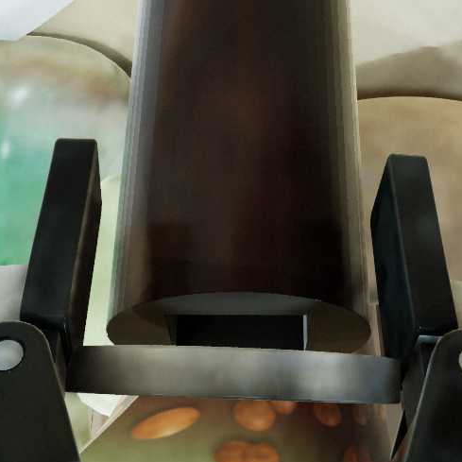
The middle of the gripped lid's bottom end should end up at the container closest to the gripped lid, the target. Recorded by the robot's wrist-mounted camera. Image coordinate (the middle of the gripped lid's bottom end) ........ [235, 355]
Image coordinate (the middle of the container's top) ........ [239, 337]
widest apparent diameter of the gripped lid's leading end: 332 px
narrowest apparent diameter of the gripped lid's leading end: 14 px
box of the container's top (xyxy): [104, 291, 371, 372]
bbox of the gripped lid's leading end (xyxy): [68, 344, 399, 363]
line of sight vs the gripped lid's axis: 88°
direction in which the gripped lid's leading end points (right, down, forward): [0.03, -0.96, 0.29]
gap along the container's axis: 11.3 mm
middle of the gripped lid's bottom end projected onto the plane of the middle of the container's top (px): [236, 292]
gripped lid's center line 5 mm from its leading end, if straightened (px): [234, 384]

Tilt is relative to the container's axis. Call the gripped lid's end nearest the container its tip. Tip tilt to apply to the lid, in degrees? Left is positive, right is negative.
+2°

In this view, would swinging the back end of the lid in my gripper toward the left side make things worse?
Yes

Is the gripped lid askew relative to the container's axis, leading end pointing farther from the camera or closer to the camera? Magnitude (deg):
14° closer

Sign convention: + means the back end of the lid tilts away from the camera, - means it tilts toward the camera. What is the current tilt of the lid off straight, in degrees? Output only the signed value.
+14

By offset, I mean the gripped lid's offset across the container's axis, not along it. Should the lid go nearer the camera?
No

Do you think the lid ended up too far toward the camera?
Yes
